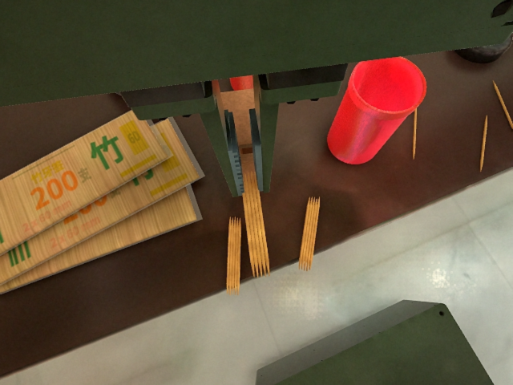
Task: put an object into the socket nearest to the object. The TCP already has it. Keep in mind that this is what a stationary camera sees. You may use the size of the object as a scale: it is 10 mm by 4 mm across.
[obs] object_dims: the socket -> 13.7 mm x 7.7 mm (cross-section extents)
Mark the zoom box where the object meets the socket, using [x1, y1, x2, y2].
[200, 140, 300, 240]
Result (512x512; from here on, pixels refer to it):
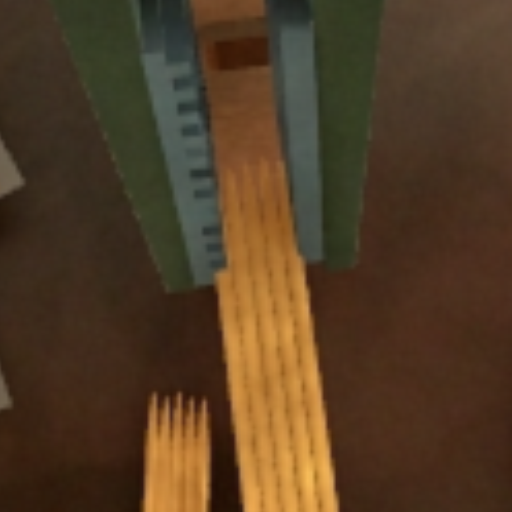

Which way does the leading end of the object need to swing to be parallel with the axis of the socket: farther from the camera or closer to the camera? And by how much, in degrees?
closer, 0.1°

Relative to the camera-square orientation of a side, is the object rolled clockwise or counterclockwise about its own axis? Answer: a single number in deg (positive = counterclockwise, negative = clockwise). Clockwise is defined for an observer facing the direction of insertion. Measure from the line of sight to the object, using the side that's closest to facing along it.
1.4

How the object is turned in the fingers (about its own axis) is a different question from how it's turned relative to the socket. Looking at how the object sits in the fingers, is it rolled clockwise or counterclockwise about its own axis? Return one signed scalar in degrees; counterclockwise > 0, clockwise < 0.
1.1

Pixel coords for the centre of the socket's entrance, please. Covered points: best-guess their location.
(263, 51)

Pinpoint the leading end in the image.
(245, 164)

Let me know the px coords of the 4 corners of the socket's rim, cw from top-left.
(204, 43), (319, 28), (320, 59), (209, 72)

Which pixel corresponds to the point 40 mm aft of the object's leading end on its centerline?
(289, 502)

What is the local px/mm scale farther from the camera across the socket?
3.9

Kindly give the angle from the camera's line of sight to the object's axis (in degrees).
66.5°

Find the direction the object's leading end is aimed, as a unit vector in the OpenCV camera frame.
[-0.13, -0.94, 0.33]

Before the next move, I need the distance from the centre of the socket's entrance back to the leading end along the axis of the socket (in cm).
1.4 cm

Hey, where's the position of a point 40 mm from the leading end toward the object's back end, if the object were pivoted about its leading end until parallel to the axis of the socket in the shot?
(285, 503)

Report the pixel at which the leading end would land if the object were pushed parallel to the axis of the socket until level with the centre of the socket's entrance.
(233, 58)
